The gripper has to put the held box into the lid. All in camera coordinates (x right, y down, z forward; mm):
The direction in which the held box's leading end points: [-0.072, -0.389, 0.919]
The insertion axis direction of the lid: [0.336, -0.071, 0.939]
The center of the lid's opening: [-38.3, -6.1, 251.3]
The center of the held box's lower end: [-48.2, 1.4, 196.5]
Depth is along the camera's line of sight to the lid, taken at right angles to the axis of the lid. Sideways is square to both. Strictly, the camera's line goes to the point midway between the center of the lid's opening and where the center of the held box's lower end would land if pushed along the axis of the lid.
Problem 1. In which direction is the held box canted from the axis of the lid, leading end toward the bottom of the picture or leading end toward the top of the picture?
up
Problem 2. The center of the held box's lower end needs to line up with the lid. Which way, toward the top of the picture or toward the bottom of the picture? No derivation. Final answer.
up
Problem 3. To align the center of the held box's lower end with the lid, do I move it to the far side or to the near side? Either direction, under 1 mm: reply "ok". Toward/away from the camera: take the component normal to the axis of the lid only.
far side
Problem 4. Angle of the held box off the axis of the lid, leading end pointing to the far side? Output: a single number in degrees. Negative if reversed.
21.6
